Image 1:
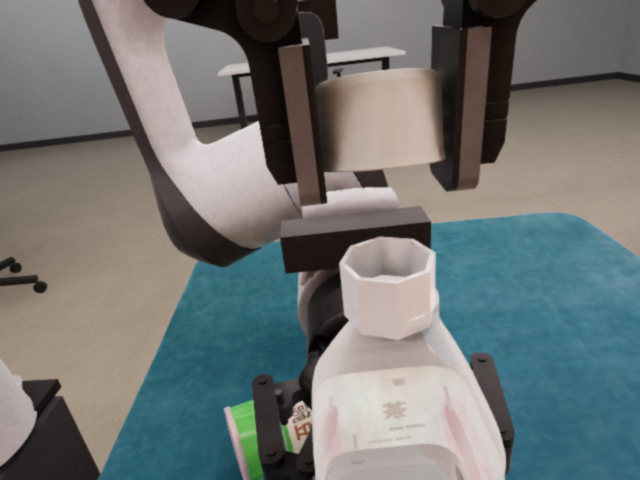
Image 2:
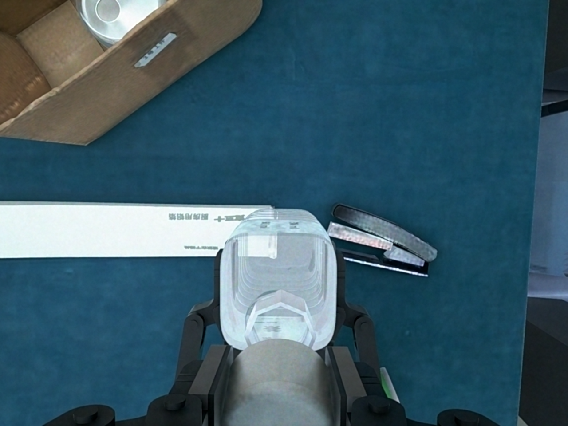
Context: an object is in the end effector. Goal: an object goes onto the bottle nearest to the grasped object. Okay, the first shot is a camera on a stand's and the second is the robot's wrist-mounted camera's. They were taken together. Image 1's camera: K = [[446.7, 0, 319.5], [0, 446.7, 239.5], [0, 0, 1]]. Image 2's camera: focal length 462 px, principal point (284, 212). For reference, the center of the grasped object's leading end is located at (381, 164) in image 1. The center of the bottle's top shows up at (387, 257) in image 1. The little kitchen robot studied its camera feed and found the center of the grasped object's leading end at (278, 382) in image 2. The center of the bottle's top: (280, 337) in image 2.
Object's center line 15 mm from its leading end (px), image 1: (377, 104)
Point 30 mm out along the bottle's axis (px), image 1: (383, 150)
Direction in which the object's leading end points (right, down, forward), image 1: [0.10, 0.97, 0.23]
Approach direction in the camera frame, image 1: [0.10, 0.89, 0.45]
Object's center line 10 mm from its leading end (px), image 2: (278, 404)
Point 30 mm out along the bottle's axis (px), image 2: (279, 373)
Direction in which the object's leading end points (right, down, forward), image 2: [0.01, -0.33, 0.94]
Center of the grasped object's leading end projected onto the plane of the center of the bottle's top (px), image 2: (279, 350)
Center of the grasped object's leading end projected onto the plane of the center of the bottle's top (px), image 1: (384, 249)
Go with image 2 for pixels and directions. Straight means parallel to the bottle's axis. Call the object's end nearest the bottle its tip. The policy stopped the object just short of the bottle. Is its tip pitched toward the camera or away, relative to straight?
Its tip is pitched toward the camera.
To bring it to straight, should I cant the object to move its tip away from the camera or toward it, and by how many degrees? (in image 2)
Tip away from the camera, 13°
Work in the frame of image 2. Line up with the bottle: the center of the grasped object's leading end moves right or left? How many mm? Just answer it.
0 mm
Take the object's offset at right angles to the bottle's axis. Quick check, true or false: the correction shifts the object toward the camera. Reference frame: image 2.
True
